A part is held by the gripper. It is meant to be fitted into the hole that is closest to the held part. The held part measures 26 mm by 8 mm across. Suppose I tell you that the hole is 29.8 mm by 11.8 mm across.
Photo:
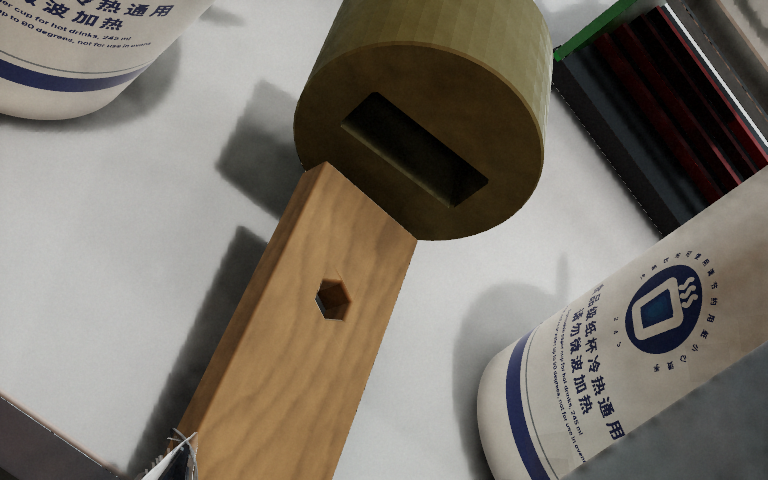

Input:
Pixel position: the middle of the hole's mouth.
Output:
x=415, y=153
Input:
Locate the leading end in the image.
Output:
x=362, y=206
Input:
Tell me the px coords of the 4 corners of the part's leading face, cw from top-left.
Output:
x=302, y=172, x=327, y=158, x=420, y=239, x=393, y=249
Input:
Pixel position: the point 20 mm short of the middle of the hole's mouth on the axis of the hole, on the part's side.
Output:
x=396, y=224
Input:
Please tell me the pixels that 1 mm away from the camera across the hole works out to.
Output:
3.9
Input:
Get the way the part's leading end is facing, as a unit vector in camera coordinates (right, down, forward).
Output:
[0.30, -0.77, 0.57]
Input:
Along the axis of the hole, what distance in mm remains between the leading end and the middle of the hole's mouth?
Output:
8.3 mm
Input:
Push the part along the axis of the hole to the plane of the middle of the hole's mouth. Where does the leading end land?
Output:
x=370, y=179
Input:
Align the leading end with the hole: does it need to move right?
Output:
yes
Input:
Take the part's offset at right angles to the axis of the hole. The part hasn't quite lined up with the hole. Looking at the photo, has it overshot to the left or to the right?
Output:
It has overshot to the left.
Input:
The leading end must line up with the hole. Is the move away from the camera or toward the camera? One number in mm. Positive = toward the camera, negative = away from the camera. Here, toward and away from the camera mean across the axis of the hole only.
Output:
+10.0
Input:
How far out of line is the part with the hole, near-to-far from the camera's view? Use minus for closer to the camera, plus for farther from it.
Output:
+10.0 mm
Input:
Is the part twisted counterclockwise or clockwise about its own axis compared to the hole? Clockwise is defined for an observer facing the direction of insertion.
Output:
clockwise
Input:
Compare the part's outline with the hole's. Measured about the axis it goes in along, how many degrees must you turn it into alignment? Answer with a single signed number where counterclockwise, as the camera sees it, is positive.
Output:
+7 degrees
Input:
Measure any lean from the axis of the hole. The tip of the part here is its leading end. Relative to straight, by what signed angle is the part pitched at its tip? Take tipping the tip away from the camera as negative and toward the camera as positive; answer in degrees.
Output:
+8°
